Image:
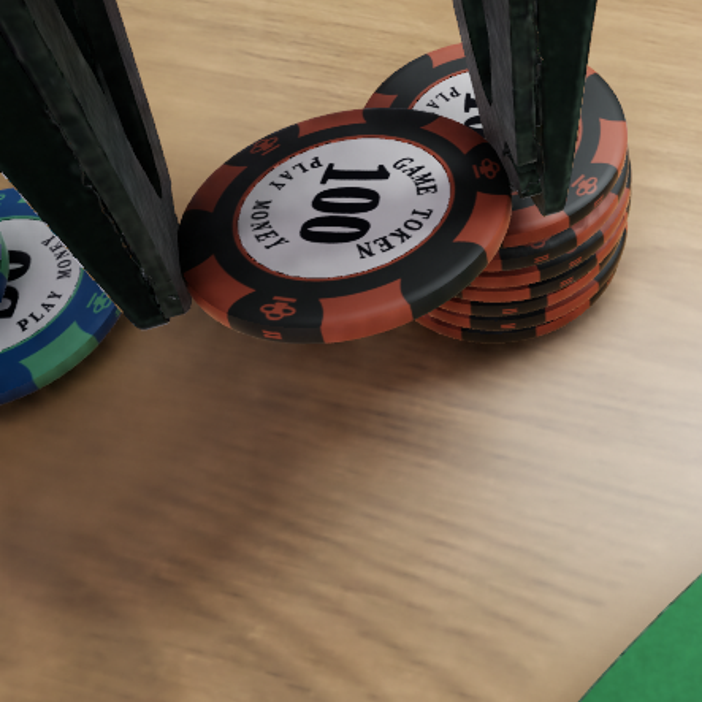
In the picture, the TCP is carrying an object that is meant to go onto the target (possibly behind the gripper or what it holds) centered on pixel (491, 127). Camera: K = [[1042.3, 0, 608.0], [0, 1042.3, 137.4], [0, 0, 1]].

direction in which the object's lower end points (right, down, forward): [0.05, 0.79, 0.61]

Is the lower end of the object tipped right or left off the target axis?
right

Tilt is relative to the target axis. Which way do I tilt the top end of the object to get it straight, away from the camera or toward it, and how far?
Toward the camera, 10 degrees

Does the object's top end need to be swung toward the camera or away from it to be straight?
The top end needs to be swung toward the camera.
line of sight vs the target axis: 44°
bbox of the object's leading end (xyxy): [182, 123, 511, 347]
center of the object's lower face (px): [350, 222]
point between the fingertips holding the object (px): [354, 237]
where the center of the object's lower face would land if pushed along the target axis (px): [361, 267]
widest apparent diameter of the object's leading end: 339 px
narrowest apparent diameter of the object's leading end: 211 px
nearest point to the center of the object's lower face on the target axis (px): [488, 80]

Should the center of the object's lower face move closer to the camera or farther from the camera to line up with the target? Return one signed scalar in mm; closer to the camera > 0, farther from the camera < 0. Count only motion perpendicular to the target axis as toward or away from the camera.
-21.4
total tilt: 10°
